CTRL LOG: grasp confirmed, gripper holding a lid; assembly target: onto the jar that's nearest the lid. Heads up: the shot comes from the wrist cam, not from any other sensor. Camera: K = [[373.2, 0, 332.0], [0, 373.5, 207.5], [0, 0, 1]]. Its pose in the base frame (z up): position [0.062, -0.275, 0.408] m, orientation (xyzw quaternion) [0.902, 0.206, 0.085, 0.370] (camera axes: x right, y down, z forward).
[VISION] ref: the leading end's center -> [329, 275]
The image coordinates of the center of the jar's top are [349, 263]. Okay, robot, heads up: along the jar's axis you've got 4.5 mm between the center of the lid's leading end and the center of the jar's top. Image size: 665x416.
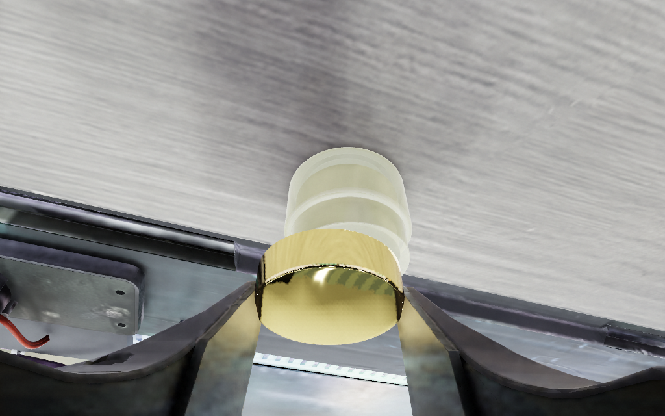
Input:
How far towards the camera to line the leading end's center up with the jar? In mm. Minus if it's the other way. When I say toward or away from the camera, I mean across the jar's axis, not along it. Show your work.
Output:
Leading end at [329, 275], jar at [349, 263]
Gap along the axis ≈ 4.5 mm
Pushed straight on, it lands at [329, 266]
Its miss has a component of 2.8 px farther from the camera
Scale that way ≈ 1.52 px/mm
Offset = 2.8 / 1.52 = 1.8 mm
Final answer: +1.8

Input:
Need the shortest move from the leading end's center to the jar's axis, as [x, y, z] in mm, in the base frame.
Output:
[6.2, 5.2, 0.0]

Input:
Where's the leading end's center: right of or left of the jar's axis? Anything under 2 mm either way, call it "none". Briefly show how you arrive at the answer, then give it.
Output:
Leading end at [329, 275], jar at [349, 263]
Gap along the axis ≈ 4.5 mm
Pushed straight on, it lands at [329, 266]
Its miss has a component of 19.9 px left
Scale that way ≈ 2.51 px/mm
Offset = 19.9 / 2.51 = 7.9 mm
Final answer: Left

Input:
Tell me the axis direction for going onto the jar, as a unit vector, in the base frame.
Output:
[0.00, 0.00, -1.00]

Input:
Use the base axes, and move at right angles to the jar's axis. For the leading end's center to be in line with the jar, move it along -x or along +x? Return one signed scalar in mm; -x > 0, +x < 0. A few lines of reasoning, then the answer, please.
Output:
Move right ≈ 7.9 mm, along [0.89, 0.46, 0.00]
Move farther from the camera ≈ -1.8 mm, along [0.46, -0.89, 0.00]
x: 7.9 × 0.89 + -1.8 × 0.46 = 6.2 mm
Final answer: -6.2

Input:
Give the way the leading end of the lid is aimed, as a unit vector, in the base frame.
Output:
[0.00, 0.00, -1.00]

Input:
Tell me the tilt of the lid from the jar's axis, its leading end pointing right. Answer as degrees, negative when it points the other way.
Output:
0

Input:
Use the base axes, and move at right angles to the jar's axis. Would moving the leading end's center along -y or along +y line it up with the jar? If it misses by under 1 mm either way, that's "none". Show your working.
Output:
Move right ≈ 7.9 mm, along [0.89, 0.46, 0.00]
Move farther from the camera ≈ -1.8 mm, along [0.46, -0.89, 0.00]
y: 7.9 × 0.46 + -1.8 × -0.89 = 5.2 mm
Final answer: +y
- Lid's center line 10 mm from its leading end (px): [329, 298]
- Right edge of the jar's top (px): [410, 262]
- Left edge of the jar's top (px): [288, 264]
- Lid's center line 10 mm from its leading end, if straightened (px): [329, 298]
